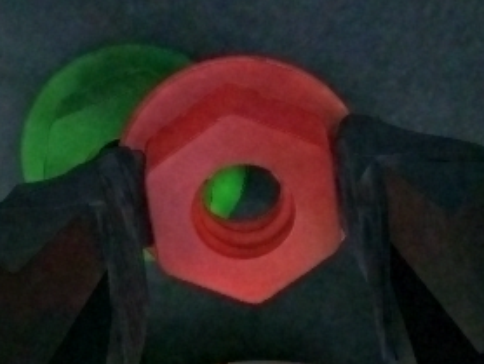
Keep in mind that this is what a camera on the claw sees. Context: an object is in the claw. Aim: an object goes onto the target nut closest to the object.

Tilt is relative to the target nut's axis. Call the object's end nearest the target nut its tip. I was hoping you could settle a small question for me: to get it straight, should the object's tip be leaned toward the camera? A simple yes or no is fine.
No
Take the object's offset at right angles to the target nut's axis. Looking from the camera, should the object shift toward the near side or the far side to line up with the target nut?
Far side
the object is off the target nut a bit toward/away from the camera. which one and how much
toward, 3.6 mm
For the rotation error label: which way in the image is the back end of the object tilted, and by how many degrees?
Right, 2°
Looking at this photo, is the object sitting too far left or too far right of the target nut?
It's sitting too far right.
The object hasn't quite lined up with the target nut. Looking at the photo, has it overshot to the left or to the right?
It has overshot to the right.
